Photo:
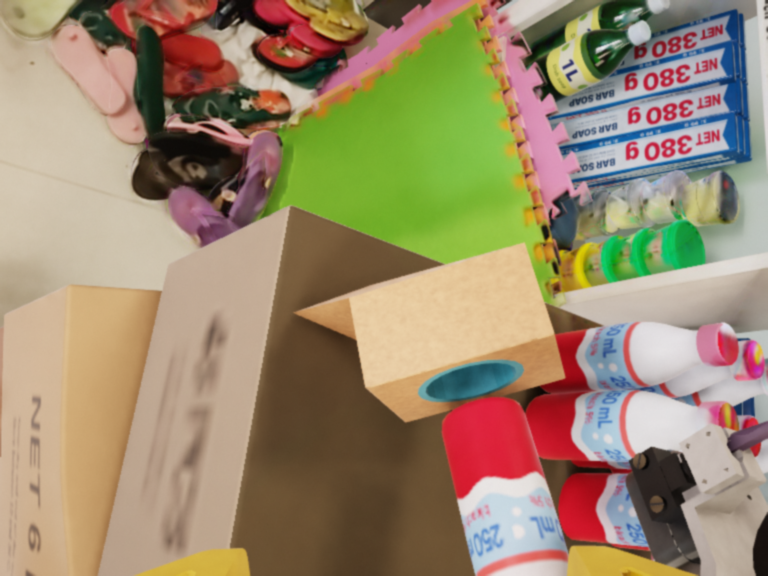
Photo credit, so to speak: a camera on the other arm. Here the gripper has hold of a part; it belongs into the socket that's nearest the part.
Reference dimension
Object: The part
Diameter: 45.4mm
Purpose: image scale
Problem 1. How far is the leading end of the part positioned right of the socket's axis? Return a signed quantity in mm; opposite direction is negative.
0.8

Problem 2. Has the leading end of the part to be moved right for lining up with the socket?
No

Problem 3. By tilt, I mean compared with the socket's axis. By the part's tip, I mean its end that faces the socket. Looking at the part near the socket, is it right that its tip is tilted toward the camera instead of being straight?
No

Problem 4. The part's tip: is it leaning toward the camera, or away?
away

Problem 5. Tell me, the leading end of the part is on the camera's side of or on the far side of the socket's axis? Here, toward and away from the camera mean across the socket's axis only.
Far side

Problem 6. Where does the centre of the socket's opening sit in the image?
(470, 382)

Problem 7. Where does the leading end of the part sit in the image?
(480, 414)

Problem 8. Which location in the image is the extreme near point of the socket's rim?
(466, 366)

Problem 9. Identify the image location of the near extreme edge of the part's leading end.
(476, 397)

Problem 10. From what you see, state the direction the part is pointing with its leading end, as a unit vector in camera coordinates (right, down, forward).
[-0.16, -0.79, 0.60]

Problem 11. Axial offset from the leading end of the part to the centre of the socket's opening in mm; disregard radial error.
9.7 mm

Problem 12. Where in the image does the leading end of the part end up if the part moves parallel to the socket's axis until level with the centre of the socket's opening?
(476, 398)

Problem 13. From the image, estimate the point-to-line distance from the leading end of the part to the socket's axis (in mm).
28.8
